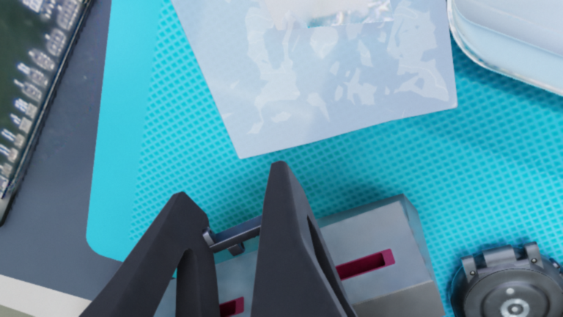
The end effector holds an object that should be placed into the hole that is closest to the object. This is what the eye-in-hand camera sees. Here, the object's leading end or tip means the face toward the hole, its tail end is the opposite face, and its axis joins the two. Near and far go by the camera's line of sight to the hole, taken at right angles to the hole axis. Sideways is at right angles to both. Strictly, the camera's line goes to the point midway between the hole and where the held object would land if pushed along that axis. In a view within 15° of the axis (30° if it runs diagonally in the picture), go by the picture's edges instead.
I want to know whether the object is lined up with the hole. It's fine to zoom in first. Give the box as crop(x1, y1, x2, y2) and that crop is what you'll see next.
crop(160, 37, 440, 317)
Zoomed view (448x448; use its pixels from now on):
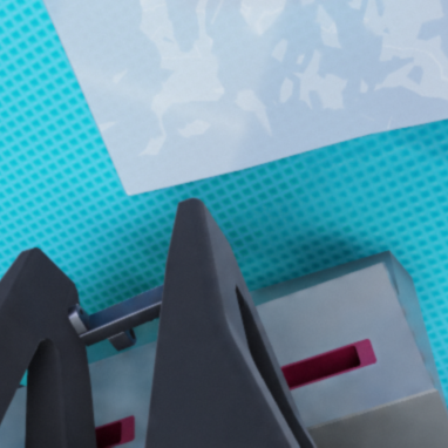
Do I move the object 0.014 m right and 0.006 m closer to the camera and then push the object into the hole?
Not yet. Turn the object 3° clockwise, as seen from its tail end. Then make that move, and guide it straight in.
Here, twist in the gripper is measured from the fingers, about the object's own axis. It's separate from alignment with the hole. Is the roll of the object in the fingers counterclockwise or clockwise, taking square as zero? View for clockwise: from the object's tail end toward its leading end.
counterclockwise
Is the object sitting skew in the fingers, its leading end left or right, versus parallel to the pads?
right
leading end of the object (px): (168, 328)
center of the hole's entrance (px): (289, 377)
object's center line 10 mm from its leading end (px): (142, 292)
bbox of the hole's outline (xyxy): [221, 344, 361, 409]
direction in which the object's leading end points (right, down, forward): [0.41, 0.71, 0.57]
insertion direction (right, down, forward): [0.40, 0.71, 0.58]
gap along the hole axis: 0.022 m
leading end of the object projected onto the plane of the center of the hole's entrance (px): (214, 394)
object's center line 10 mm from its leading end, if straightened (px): (143, 292)
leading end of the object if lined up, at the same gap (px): (248, 306)
